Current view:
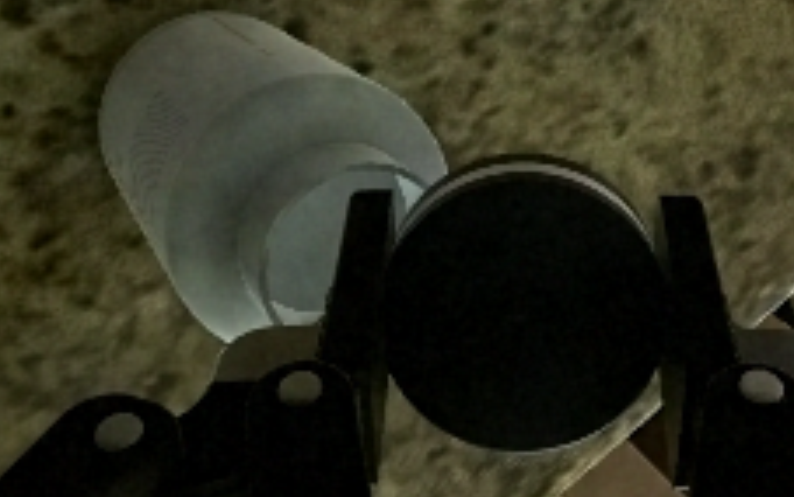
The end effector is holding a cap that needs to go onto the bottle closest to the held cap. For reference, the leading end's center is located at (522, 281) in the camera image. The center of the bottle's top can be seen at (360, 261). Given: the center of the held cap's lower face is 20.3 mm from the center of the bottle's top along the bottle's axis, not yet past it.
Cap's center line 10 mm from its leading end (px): (523, 310)
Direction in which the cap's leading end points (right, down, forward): [-0.02, -0.19, 0.98]
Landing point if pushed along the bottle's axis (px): (465, 239)
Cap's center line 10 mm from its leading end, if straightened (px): (555, 306)
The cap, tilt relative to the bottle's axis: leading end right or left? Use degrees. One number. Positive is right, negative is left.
27
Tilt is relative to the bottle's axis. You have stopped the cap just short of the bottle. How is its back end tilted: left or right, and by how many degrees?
Left, 27°
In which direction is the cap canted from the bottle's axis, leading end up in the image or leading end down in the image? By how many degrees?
0°
